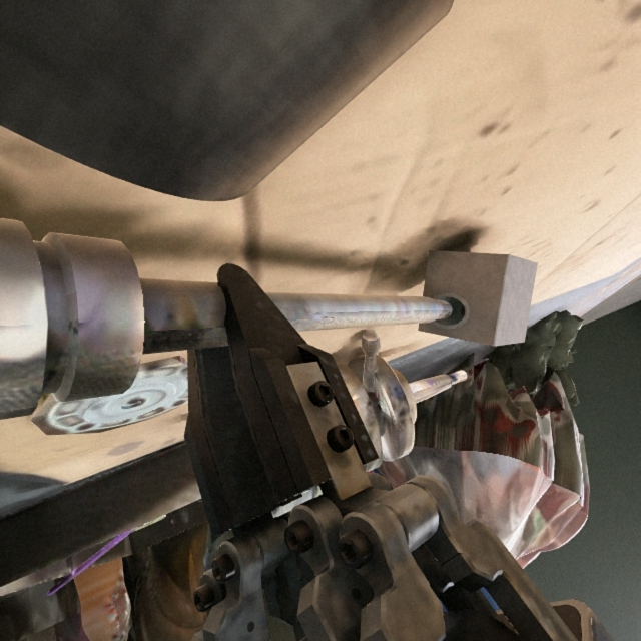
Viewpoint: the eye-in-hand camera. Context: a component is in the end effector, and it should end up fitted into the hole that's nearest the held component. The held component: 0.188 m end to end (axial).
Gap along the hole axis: 3.6 mm
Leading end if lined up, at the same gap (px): [443, 311]
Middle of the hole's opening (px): [446, 311]
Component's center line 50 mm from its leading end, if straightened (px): [380, 308]

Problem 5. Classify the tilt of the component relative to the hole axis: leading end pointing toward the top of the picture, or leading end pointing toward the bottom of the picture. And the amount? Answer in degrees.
Up, 1°

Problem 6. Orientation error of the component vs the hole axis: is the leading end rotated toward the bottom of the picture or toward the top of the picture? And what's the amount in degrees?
Up, 1°

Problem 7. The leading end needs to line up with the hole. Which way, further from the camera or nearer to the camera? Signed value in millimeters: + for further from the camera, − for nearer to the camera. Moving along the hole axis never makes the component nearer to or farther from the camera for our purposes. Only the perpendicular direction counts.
-1.8
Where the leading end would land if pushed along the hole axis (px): [443, 309]
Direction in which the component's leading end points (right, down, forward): [0.68, -0.03, 0.74]

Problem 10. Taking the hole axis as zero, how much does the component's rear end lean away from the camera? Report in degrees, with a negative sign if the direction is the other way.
-1
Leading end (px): [440, 309]
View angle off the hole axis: 27°
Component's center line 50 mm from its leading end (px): [382, 311]
